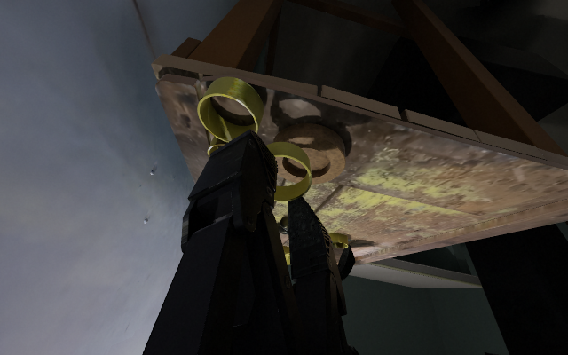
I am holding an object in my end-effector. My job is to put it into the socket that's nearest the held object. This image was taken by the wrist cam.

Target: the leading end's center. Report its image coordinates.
(282, 166)
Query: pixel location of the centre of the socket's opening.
(306, 164)
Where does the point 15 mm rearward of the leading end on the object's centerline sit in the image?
(281, 177)
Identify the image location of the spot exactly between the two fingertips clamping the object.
(281, 167)
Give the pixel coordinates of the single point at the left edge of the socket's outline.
(281, 161)
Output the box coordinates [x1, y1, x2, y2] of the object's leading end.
[255, 141, 310, 187]
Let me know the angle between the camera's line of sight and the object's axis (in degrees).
37
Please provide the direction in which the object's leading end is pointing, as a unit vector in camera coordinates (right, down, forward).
[0.05, -0.64, 0.77]
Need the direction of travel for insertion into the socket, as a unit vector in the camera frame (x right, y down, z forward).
[0.13, -0.83, 0.54]
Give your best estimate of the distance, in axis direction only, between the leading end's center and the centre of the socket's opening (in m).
0.023
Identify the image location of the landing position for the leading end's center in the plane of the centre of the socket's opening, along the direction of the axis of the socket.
(285, 148)
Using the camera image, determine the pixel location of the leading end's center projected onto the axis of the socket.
(304, 182)
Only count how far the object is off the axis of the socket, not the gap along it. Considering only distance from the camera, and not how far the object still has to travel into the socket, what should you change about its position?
Move it farther from the camera
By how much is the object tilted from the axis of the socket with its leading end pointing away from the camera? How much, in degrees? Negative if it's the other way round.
17
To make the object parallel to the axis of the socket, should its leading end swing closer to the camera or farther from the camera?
closer
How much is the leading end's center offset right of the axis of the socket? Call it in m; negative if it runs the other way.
-0.023
